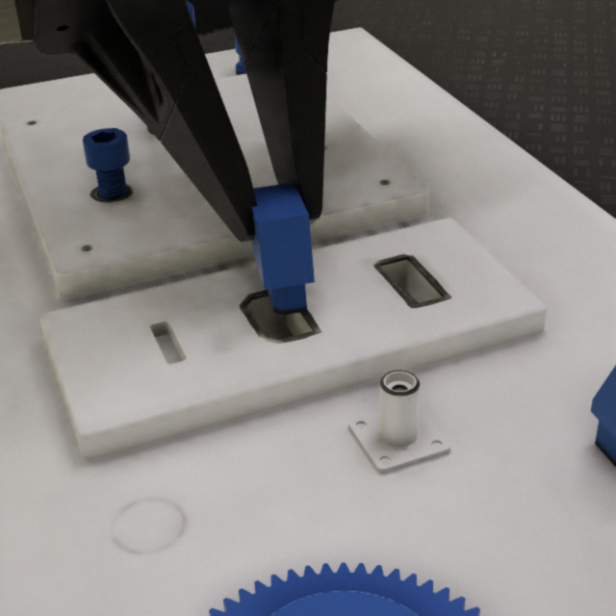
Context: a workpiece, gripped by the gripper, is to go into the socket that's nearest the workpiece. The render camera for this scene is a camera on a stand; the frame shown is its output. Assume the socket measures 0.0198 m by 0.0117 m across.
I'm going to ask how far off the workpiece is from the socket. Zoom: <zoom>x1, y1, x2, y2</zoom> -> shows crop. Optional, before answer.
<zoom>180, 190, 390, 400</zoom>
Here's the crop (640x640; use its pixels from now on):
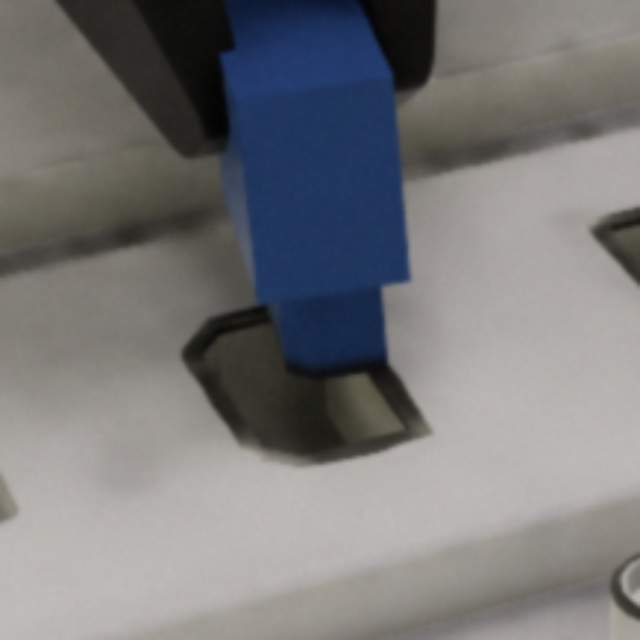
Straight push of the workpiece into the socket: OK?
Not yet. Swing the workpiece's top 2.5 degrees to the right and 6.3 degrees toward the viewer, pivoting on its leading end. Roll it 11.3 degrees anticlockwise, as seen from its top. Shift the workpiece 2.3 mm to the left and 4.5 mm toward the viewer. Then guide it straight in.
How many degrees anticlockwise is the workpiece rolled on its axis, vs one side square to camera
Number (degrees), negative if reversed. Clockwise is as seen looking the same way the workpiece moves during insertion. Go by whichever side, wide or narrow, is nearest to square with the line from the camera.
6.4
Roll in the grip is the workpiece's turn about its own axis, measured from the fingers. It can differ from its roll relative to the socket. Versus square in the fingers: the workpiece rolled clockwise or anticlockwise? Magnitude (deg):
12.4 degrees clockwise
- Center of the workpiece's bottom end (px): (323, 330)
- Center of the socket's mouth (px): (298, 380)
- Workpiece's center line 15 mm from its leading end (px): (306, 164)
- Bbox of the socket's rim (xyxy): [201, 304, 406, 454]
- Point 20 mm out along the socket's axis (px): (285, 169)
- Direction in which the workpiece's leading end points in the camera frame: [0.08, 0.88, 0.48]
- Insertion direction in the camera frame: [0.03, 0.82, 0.57]
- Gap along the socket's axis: 1.7 mm
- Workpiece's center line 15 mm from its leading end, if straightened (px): (315, 173)
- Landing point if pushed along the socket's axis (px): (324, 347)
